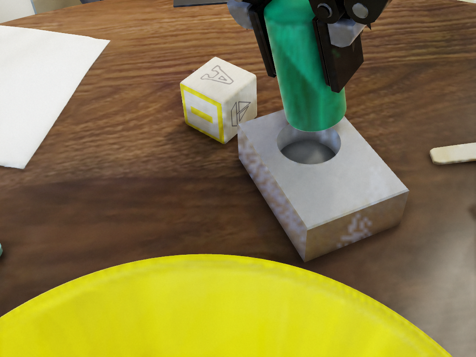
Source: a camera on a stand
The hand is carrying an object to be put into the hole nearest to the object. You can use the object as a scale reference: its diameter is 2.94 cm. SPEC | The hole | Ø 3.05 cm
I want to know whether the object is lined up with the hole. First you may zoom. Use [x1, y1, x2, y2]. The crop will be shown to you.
[190, 0, 430, 240]
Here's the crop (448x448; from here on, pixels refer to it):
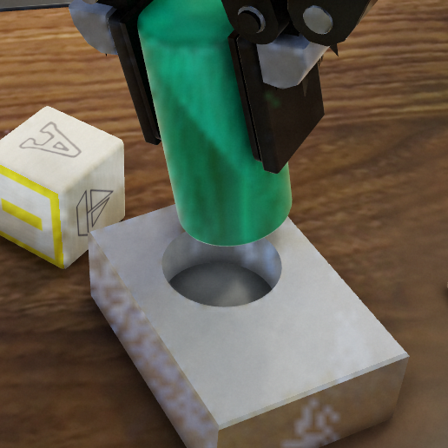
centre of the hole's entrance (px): [221, 263]
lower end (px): [234, 208]
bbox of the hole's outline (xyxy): [161, 224, 281, 307]
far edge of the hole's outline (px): [224, 224]
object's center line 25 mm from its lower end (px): [222, 131]
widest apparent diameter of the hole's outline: 120 px
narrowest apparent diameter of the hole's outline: 82 px
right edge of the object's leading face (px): [292, 204]
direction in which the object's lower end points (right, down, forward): [0.22, 0.66, 0.72]
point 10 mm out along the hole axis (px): [223, 235]
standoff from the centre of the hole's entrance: 8 mm
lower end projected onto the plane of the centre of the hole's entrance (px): [233, 230]
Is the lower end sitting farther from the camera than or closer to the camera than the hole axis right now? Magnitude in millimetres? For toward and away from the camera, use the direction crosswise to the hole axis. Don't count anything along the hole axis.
13 mm farther
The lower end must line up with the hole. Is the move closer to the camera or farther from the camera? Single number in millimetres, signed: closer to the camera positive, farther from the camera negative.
13
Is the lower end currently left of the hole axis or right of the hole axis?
right
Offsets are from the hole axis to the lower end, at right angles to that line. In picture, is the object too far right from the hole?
Yes
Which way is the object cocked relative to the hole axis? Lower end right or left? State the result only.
right
